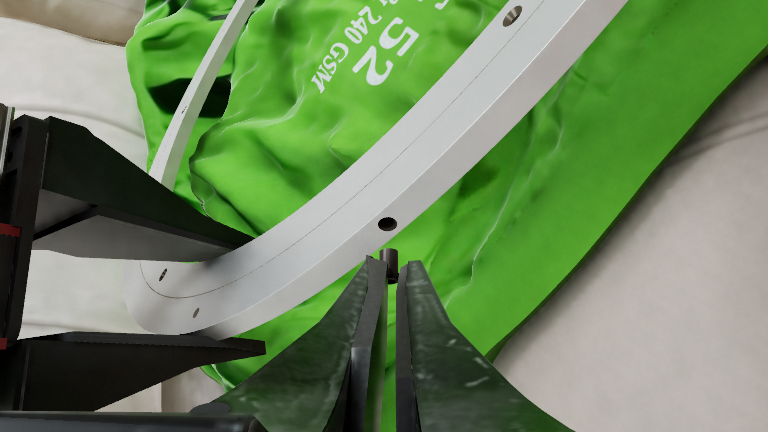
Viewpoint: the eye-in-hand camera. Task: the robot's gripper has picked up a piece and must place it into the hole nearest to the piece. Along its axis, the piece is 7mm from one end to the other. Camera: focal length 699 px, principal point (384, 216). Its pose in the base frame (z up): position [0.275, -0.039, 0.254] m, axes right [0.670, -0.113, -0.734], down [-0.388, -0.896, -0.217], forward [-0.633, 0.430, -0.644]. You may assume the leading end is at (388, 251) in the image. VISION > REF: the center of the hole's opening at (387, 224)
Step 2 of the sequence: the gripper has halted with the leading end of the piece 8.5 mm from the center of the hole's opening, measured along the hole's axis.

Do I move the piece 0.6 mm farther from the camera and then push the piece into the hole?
Not yet. That move goes the wrong way. Tilt the piece's back end 22° closer to the camera, pivoting on its leading end. Move the piece 0.6 mm closer to the camera. Then guide it straight in.
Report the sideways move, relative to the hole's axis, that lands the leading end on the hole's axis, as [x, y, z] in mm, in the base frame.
[0.4, 0.2, 0.3]
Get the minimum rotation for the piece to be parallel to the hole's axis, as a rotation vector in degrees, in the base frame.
[-15, 2, 17]
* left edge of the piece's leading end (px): (379, 252)
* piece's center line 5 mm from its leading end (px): (388, 272)
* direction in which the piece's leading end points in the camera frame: [-0.01, -0.90, 0.44]
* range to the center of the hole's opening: 16.2 cm
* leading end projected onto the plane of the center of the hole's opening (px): (387, 226)
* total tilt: 22°
